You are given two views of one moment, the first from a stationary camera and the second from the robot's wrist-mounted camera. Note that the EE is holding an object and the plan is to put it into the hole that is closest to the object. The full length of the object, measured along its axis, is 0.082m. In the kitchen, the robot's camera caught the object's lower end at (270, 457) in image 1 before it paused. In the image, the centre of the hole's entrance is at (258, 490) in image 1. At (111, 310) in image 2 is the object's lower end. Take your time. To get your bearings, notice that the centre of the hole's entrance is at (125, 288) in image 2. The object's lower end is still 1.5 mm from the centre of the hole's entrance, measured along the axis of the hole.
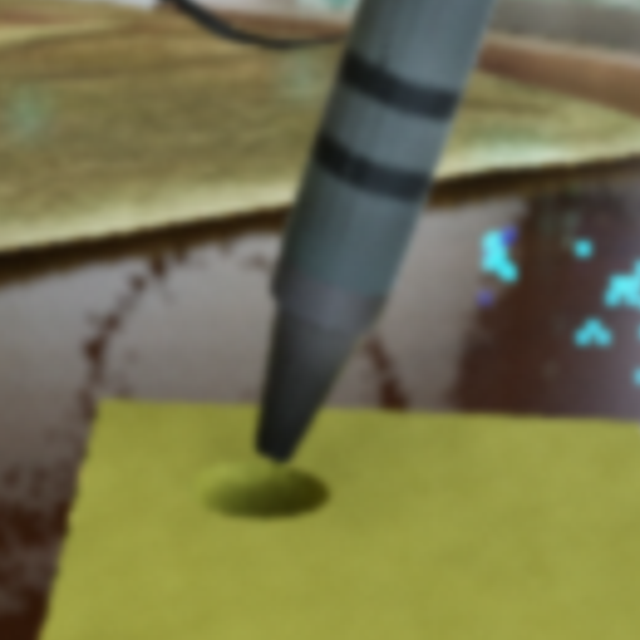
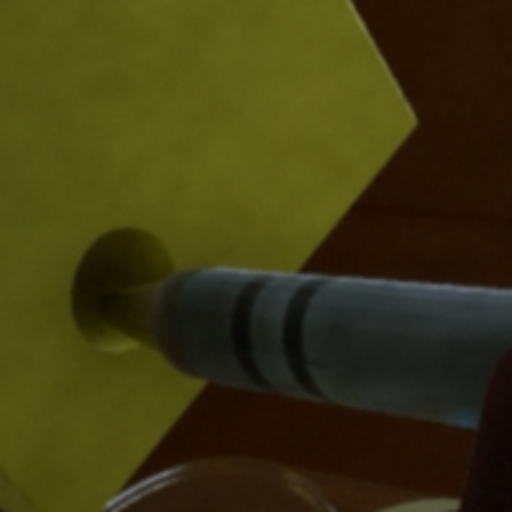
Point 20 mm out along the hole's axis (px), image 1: (271, 209)
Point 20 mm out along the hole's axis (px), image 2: (314, 360)
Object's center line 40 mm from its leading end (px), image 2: (469, 348)
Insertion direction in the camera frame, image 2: [-0.80, -0.22, 0.56]
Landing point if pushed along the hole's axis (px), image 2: (98, 305)
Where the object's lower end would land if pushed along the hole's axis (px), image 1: (269, 476)
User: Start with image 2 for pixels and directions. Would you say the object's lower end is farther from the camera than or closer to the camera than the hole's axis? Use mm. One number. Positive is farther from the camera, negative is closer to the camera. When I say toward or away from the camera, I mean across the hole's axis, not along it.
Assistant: -1.7
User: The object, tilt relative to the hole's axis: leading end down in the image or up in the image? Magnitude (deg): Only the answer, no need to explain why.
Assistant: Down, 8°
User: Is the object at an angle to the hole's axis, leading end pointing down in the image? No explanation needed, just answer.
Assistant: Yes
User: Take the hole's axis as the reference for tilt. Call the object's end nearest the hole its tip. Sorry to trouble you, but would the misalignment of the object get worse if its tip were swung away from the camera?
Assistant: Yes
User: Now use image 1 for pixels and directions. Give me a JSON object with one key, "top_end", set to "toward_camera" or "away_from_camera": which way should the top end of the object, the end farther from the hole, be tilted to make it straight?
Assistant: {"top_end": "away_from_camera"}
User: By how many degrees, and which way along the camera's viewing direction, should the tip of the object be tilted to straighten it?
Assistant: 2° toward the camera
